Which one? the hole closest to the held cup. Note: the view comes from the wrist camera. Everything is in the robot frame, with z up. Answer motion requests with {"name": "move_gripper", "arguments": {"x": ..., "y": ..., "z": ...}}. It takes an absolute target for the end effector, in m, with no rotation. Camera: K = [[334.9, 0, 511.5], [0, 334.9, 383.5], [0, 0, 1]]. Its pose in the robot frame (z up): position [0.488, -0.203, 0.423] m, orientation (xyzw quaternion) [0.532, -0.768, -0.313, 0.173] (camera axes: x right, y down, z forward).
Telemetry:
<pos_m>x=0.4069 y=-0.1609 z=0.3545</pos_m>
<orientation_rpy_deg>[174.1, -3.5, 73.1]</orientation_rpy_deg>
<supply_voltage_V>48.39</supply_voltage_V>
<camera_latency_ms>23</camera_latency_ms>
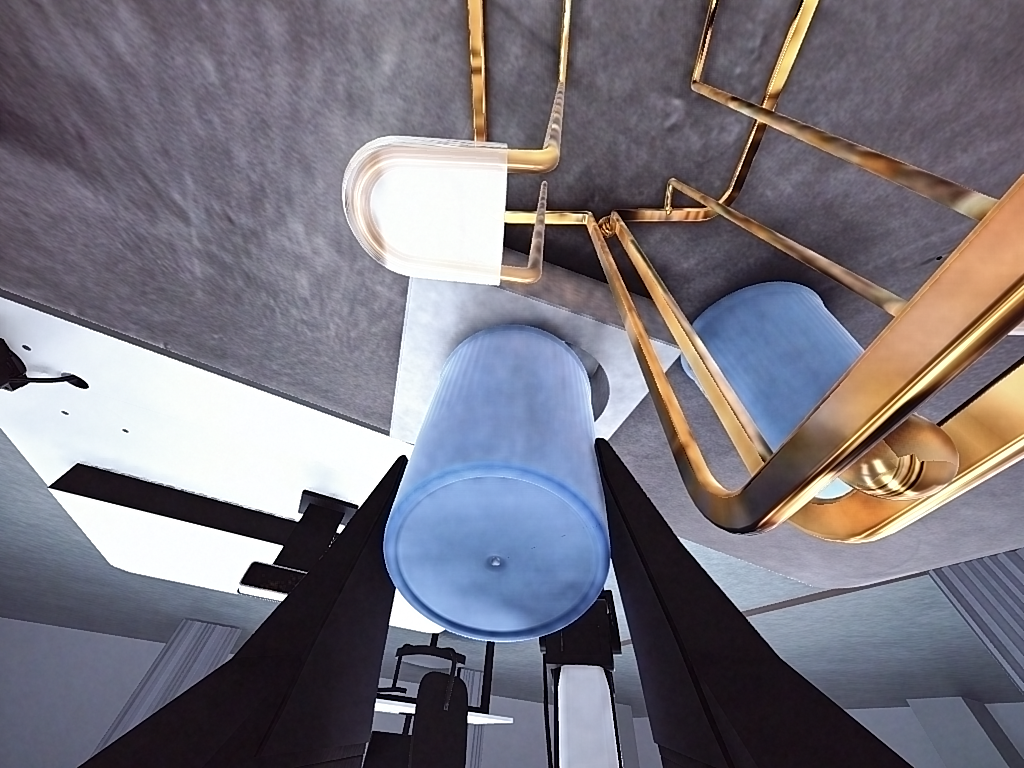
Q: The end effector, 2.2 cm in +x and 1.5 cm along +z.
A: {"name": "move_gripper", "arguments": {"x": 0.4289, "y": -0.1609, "z": 0.3695}}
